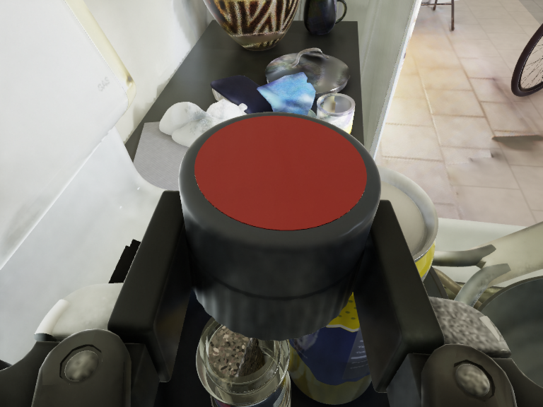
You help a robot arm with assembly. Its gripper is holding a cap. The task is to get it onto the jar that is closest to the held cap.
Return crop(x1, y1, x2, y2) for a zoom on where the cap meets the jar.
crop(120, 77, 450, 407)
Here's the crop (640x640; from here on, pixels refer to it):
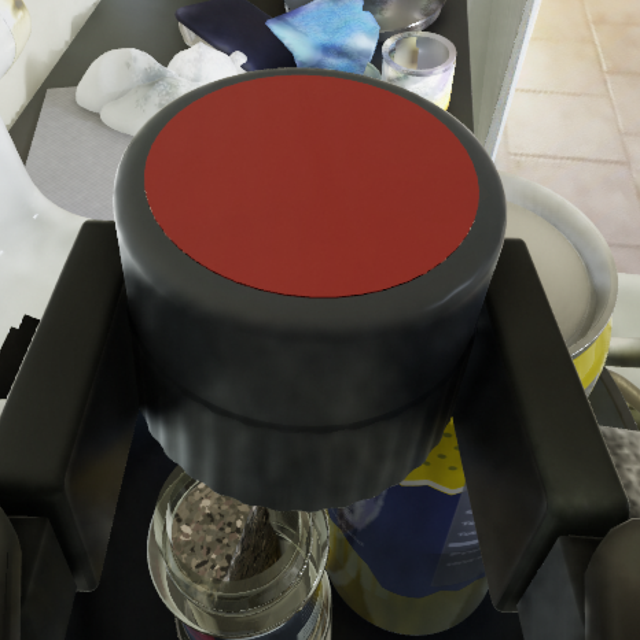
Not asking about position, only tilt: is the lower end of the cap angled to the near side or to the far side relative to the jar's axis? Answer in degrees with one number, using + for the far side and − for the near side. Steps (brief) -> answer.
Lower end at (296, 355)
30 mm back along its center line: (310, 196)
If it were straight, that would be at (287, 194)
The difference has a component of 3.6 px to the near side
At about 6.41 px/mm, that's 3.6 / 6.41 = 0.6 mm
Its upper end leans asin(0.6 / 30) = 1° that way, so its lower end points to the far side
Answer: 1
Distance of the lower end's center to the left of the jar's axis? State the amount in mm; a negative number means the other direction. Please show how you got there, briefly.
Lower end at (296, 355), jar at (232, 510)
Gap along the axis ≈ 64.0 mm
Pushed straight on, it lands at (306, 533)
Its miss has a component of 69.4 px right
Scale that way ≈ 4.84 px/mm
Offset = 69.4 / 4.84 = 14.3 mm
Answer: -14.3
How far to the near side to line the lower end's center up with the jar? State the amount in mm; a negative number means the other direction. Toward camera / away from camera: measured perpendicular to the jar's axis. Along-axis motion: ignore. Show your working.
Lower end at (296, 355), jar at (232, 510)
Gap along the axis ≈ 64.0 mm
Pushed straight on, it lands at (306, 533)
Its miss has a component of 35.9 px to the near side
Scale that way ≈ 4.78 px/mm
Offset = 35.9 / 4.78 = 7.5 mm
Answer: -7.5
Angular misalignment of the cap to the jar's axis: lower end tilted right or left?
Left
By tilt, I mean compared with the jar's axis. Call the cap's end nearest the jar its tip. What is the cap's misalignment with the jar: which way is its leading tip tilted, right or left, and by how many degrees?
Left, 4 degrees
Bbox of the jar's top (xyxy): [153, 438, 311, 595]
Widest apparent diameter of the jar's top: 163 px
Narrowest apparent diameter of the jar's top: 150 px
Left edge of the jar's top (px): (153, 525)
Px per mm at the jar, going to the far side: 4.6
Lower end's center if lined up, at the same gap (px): (189, 328)
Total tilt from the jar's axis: 5°
